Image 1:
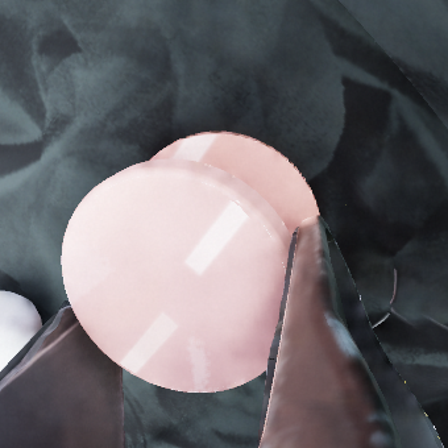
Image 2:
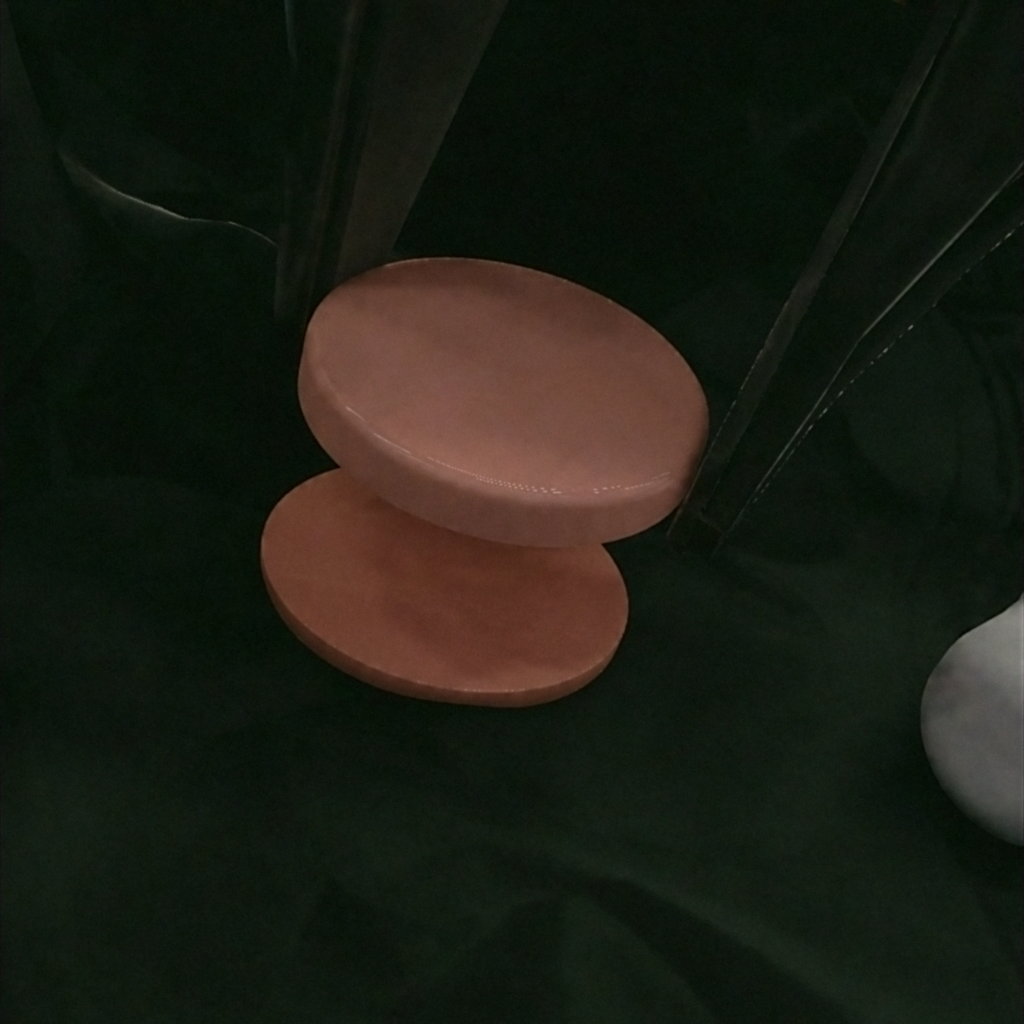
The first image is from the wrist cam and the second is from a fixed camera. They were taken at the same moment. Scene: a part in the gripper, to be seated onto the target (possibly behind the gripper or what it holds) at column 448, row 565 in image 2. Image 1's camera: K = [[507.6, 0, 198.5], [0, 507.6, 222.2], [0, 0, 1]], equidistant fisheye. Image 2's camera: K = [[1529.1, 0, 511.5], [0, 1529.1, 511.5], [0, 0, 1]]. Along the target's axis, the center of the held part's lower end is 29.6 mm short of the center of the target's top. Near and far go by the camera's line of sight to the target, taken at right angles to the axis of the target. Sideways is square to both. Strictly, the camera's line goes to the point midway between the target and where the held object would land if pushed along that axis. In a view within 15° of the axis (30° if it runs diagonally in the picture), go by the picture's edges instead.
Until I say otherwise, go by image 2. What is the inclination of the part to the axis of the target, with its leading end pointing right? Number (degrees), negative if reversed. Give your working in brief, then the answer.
Leading end at [500, 412]
10 mm back along its center line: [516, 354]
If it were straight, that would be at [516, 350]
The difference has a component of 1.0 px right
At about 7.35 px/mm, that's 1.0 / 7.35 = 0.1 mm
Its tail end leans asin(0.1 / 10) = 1° that way, so its leading end points left
So: -1
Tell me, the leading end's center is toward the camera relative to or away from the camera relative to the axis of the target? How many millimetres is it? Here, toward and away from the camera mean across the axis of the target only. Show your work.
Image 2: leading end at [500, 412], target at [448, 565]
Image 1: leading end at [181, 277], target at [220, 231]
Let g be the gap along the axis, d the offset away from image 2's camera, and s the offset to the right in image 2
s ≈ 1.6 mm
In image 2 it looks 22.5 mm out along the axis: 0.81 g + 0.58 d = 22.5
In image 1 it looks -3.3 mm across the axis (right is positive): 0.91 d - 0.41 s = -3.3
Solving: g = 29.9 mm, d = -2.9 mm
So: toward, 2.9 mm
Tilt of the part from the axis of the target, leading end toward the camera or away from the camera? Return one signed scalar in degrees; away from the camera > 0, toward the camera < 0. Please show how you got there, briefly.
If it were straight, the part would be seen about 61° from end-on
It's seen about 56° from end-on
Its tail end leans 61 - 56 = 5° toward the camera, so its leading end points away from the camera
So: +5
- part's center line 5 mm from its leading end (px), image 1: [173, 287]
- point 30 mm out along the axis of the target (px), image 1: [194, 283]
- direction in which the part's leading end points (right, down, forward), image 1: [0.31, -0.34, 0.89]
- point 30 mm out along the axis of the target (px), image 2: [492, 397]
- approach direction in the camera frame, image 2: [-0.23, 0.81, 0.54]
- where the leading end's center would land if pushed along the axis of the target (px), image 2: [456, 578]
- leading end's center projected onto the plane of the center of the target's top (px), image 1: [210, 226]
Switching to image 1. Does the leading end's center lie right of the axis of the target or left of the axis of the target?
left
